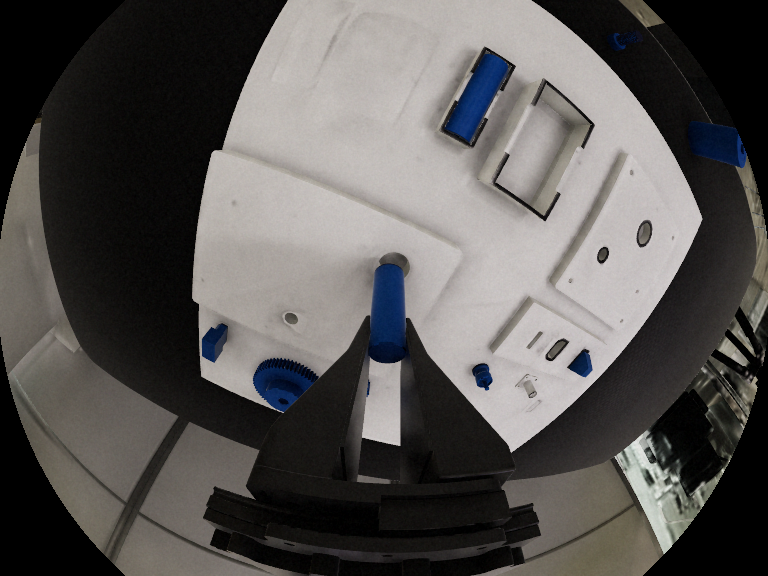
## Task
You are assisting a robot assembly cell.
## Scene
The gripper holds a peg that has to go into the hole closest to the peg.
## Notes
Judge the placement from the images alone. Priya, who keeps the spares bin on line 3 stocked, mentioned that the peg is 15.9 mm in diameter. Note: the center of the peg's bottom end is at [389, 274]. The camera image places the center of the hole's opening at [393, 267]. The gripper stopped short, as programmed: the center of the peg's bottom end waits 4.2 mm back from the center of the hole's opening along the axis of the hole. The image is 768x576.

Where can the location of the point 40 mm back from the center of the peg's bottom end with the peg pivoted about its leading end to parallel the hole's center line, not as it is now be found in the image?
[389, 318]
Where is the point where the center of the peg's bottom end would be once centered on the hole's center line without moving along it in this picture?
[393, 270]
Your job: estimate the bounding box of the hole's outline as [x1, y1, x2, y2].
[377, 252, 409, 281]
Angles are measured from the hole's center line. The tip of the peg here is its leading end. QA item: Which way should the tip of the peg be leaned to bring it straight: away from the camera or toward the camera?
The tip should be leaned 14° away from the camera.
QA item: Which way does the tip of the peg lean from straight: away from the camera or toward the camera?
The tip leans 14° toward the camera.
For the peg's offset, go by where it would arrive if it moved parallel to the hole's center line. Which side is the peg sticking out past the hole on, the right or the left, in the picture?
left
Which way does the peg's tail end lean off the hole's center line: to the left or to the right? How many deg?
Left, 1 degree
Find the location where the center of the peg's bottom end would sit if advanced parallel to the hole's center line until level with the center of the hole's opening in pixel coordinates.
[389, 271]
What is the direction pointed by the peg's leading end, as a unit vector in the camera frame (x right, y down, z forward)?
[0.03, -0.68, 0.73]
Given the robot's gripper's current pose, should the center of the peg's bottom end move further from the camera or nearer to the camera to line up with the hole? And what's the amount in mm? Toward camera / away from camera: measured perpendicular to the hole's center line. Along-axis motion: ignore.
Nearer, 2.3 mm
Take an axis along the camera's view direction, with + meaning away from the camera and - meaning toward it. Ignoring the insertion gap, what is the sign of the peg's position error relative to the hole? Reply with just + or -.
+
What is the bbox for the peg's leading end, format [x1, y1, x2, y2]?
[374, 262, 404, 285]
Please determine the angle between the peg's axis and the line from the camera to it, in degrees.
40 degrees
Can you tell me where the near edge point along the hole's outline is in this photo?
[393, 252]
